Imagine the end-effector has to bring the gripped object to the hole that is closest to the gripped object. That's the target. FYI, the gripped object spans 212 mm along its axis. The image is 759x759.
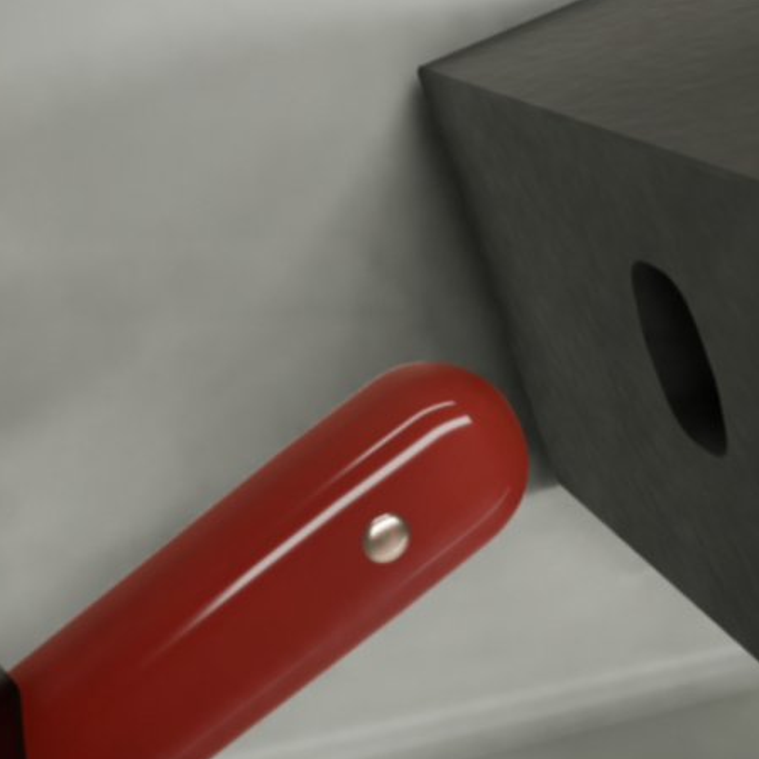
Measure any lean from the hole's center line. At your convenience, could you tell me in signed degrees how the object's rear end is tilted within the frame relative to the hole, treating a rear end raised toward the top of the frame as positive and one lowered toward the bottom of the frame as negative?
-12°
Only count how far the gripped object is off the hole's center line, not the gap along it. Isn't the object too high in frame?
Yes
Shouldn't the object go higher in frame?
No
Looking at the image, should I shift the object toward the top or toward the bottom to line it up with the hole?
Shift it toward the bottom of the image.
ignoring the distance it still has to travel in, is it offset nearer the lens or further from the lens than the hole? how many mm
nearer the lens, 5 mm
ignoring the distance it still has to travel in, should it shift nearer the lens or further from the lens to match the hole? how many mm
further from the lens, 5 mm
